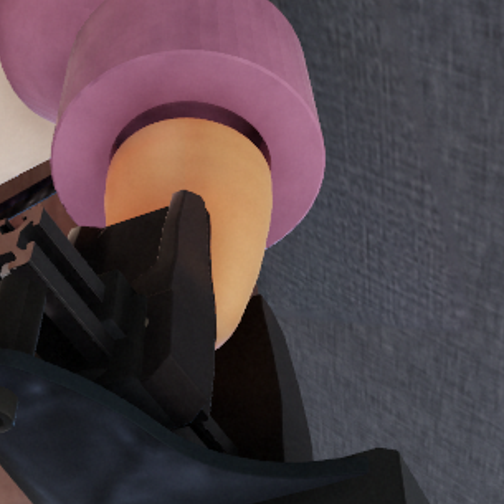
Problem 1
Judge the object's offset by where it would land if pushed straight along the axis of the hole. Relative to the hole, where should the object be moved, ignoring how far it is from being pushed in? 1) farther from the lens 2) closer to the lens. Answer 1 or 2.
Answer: 1
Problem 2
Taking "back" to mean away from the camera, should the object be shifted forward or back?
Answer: back
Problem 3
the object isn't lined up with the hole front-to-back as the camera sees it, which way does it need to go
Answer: back, away from the camera
